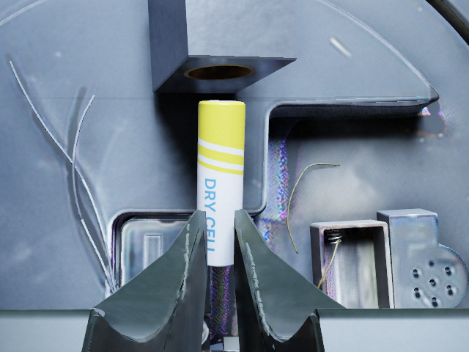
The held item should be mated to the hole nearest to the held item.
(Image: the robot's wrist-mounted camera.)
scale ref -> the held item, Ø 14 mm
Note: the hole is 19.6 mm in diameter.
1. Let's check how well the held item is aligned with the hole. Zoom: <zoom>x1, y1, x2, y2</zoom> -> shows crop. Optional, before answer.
<zoom>80, 0, 370, 290</zoom>
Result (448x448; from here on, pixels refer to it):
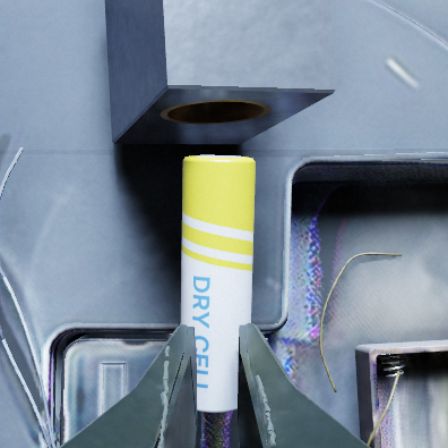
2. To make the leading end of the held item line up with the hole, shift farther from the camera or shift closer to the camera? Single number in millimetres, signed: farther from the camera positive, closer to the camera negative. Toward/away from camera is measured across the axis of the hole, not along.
8.3
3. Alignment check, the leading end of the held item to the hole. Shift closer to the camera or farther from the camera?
Farther
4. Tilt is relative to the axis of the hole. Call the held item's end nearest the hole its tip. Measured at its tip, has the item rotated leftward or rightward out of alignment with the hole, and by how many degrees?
Rightward, 4°
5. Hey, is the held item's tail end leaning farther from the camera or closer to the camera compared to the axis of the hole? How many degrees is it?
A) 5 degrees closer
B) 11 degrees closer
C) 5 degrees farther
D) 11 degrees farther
D
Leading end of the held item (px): [219, 156]
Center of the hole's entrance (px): [215, 112]
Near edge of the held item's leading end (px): [218, 157]
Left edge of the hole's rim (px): [167, 115]
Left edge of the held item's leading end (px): [182, 155]
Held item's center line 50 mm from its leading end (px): [214, 405]
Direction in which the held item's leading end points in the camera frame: [0.03, -0.99, -0.17]
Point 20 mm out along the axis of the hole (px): [221, 211]
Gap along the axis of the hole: 10.1 mm
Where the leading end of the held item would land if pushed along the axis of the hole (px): [216, 103]
